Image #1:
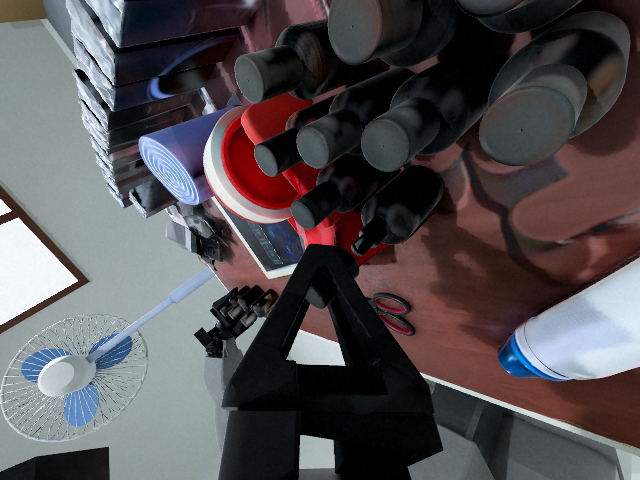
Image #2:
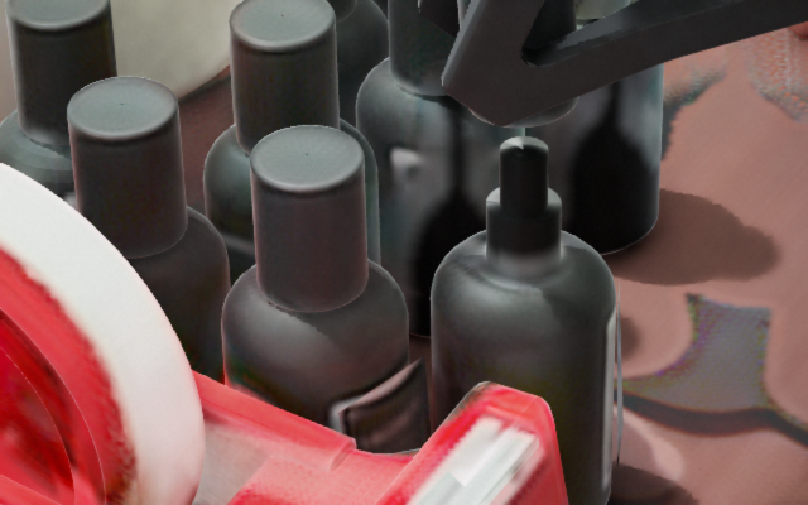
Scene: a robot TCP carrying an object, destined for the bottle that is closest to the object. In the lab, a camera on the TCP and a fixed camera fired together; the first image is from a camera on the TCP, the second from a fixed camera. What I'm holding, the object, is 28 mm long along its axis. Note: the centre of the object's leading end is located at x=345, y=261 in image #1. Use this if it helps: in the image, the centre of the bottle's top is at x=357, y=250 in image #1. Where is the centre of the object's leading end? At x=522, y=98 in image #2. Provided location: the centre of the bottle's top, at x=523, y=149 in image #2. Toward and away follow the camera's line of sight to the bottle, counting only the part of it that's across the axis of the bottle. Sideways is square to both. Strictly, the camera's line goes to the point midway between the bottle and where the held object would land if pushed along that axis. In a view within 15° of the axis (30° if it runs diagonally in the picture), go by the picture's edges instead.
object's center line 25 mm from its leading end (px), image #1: x=314, y=289
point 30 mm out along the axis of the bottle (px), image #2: x=524, y=9
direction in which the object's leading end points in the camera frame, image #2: [0.08, 0.81, 0.58]
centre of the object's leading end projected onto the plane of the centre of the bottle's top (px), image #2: x=522, y=150
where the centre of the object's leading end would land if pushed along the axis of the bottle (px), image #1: x=356, y=250
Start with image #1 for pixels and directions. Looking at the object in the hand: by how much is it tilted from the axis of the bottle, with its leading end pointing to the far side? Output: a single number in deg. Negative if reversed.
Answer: 0
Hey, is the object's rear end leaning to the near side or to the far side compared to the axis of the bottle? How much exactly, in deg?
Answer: 0°
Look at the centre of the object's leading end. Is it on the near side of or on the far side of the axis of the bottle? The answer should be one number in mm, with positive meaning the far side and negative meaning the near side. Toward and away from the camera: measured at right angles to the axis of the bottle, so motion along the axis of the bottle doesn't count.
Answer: 0.3
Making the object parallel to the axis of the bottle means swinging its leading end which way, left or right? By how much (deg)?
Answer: left, 3°
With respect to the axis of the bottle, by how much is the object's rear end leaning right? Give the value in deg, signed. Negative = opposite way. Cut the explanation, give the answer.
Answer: -3
